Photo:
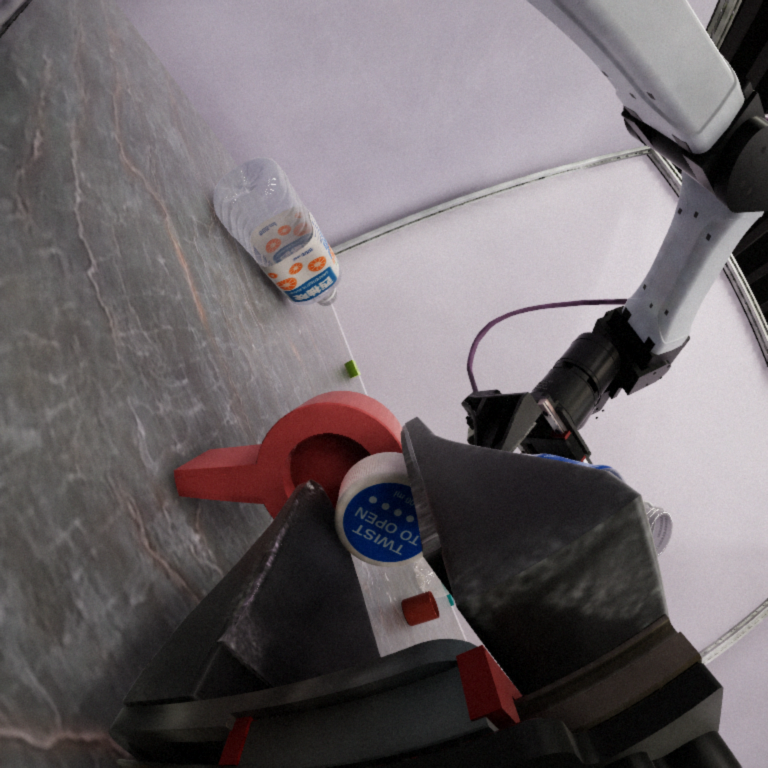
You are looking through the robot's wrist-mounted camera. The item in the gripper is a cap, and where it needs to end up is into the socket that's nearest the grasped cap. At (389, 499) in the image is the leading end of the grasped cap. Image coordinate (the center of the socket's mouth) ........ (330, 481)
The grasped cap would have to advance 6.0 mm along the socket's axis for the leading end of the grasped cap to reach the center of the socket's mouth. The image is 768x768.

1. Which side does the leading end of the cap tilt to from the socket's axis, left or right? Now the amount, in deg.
2.0° left
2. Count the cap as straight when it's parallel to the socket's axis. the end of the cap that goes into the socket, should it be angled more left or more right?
right
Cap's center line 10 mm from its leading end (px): (389, 514)
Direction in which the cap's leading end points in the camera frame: [0.02, -0.16, 0.99]
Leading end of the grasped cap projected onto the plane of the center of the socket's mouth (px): (390, 492)
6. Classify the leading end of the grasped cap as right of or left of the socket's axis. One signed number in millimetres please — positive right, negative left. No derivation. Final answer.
19
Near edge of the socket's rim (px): (341, 435)
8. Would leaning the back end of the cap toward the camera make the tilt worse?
No
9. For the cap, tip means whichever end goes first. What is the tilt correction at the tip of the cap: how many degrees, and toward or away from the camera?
3.1° away from the camera
